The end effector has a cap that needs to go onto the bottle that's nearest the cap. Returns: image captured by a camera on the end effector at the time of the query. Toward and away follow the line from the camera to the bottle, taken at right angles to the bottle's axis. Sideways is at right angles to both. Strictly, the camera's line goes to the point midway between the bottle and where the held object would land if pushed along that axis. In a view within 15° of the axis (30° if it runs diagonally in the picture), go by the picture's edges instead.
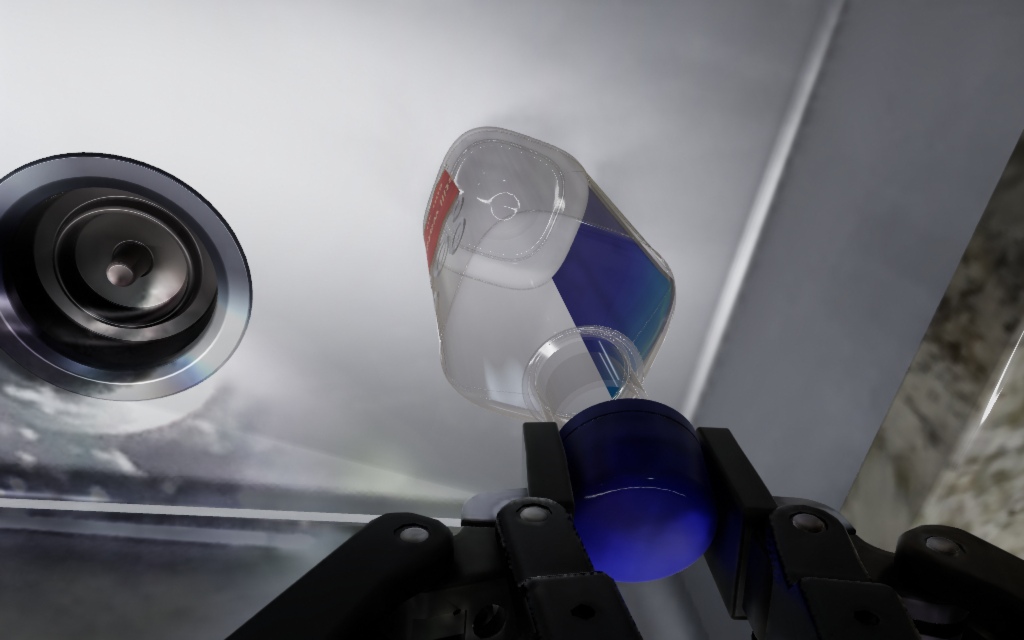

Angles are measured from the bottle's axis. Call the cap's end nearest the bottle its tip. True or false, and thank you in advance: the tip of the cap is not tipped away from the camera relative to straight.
True
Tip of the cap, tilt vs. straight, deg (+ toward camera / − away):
4°
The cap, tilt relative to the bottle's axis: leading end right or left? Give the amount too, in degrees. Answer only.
right, 11°
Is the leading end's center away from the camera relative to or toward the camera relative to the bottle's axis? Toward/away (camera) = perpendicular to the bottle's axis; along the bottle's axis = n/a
toward
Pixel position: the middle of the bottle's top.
[603, 426]
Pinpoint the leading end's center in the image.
[624, 455]
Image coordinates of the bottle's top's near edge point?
[584, 385]
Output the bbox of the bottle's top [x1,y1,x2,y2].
[550, 379, 655, 469]
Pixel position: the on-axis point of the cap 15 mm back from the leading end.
[633, 508]
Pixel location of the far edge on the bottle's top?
[621, 464]
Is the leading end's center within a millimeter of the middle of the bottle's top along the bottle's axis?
no
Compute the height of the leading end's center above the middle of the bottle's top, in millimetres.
20.5 mm
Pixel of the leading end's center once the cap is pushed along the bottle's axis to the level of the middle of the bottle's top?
[600, 403]
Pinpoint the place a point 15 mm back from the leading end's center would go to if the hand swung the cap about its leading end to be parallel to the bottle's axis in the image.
[646, 500]
